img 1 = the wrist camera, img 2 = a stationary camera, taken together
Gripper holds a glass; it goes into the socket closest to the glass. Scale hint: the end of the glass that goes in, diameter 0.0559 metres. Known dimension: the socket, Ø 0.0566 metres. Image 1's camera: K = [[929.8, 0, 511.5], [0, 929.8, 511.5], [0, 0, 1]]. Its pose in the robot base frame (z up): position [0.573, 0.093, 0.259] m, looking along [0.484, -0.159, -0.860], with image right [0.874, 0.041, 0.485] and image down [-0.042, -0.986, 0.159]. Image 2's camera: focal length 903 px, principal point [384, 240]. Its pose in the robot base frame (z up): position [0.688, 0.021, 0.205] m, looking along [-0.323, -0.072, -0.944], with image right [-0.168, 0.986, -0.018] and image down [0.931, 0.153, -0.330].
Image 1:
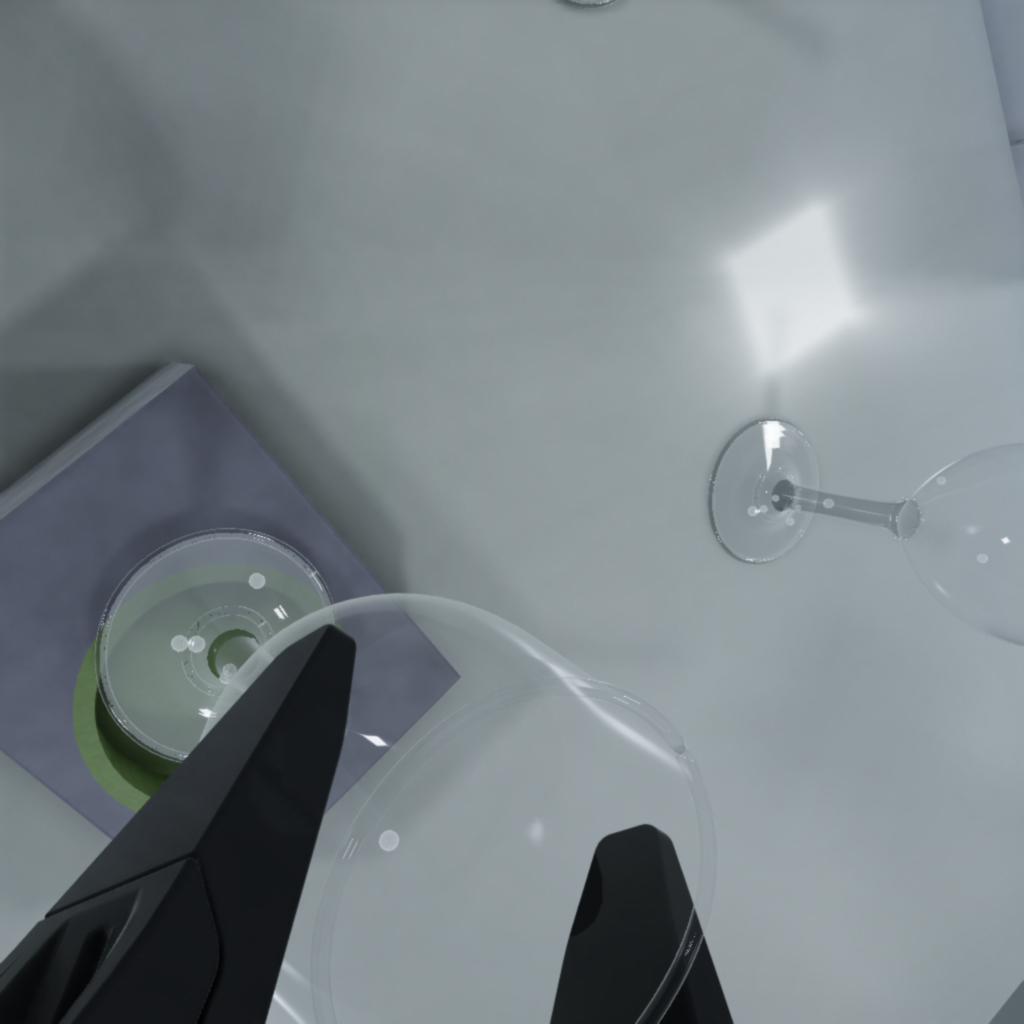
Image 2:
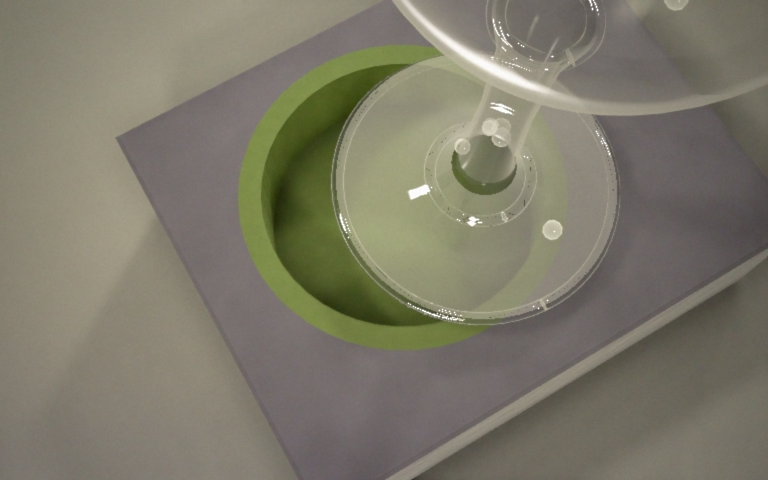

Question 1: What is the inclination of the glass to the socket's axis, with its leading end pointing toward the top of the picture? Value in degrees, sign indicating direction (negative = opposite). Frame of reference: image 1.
-4
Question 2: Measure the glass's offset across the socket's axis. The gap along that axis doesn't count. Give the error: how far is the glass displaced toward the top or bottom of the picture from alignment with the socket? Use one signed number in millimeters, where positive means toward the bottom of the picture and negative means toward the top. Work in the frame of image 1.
-14.4 mm
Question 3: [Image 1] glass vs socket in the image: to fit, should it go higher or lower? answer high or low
low
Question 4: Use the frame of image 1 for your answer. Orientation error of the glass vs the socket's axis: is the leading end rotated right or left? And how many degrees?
3° left
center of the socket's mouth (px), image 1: [222, 695]
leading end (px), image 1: [221, 644]
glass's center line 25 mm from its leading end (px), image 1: [251, 669]
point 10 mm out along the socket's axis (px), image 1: [231, 709]
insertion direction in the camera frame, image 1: [-0.48, -0.16, 0.86]
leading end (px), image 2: [476, 184]
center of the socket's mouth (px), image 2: [402, 188]
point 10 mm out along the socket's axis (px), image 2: [402, 168]
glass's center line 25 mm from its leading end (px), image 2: [496, 134]
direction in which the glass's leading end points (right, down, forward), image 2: [-0.04, 0.28, 0.96]
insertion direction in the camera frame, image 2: [0.02, 0.33, 0.94]
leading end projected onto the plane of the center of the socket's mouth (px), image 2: [474, 193]
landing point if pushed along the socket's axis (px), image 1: [216, 639]
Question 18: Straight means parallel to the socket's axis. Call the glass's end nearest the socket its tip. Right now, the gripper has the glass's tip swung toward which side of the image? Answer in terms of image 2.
Left
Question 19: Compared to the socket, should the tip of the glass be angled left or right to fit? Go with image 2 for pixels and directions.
Right.
